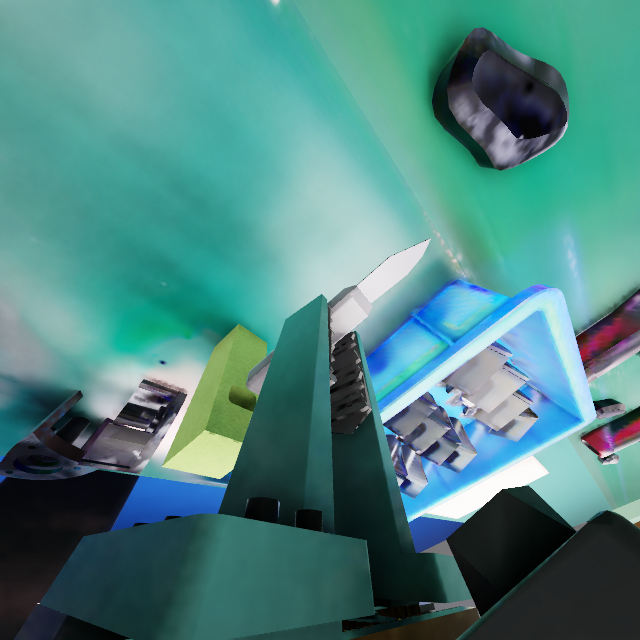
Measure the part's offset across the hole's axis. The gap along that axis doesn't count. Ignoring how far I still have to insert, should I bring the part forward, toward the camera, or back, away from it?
I should bring it back.
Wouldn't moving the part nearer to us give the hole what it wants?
No
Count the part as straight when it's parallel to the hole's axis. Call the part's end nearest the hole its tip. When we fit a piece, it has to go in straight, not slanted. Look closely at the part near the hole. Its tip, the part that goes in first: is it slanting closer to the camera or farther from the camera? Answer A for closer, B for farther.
A
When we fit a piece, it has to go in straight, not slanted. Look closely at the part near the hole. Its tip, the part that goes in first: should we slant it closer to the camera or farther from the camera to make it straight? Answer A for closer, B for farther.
B
